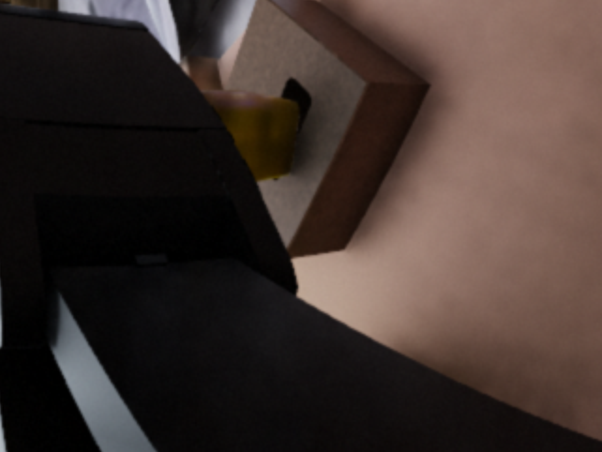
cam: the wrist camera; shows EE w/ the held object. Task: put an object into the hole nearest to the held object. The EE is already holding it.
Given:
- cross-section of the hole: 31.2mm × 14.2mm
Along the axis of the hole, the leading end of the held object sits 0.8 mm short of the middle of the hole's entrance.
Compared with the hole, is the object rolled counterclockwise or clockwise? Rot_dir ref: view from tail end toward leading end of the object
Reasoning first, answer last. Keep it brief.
Across its leading end, its midline runs from (285, 173) to (295, 100)
Matched to the hole, that would run from (278, 167) to (302, 105)
So it's rolled about 22° counterclockwise
So: Counterclockwise

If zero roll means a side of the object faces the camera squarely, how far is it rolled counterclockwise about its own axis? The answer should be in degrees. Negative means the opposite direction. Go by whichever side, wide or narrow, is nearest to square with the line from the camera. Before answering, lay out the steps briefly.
Across its leading end, its midline runs from (285, 173) to (295, 100)
Square to the camera, that would run from (289, 175) to (290, 100)
So it's rolled about 13° clockwise
So: -13

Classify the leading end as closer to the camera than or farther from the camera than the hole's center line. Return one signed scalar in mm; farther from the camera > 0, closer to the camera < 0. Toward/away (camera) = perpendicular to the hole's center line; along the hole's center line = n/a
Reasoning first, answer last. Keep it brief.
Leading end at (290, 137), hole at (283, 129)
Gap along the axis ≈ 0.8 mm
Pushed straight in, it lands at (292, 137)
Its miss has a component of 9.2 px closer to the camera
Scale that way ≈ 1.98 px/mm
Offset = 9.2 / 1.98 = 4.6 mm
So: -4.6

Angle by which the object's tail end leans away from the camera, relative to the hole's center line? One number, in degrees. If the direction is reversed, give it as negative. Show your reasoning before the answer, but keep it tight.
If it were straight, the object would be seen about 54° from end-on
It's seen about 57° from end-on
Its tail end leans 57 - 54 = 3° farther from the camera, so its leading end points closer to the camera
So: 3
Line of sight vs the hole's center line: 54 degrees
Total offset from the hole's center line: 5.2 mm
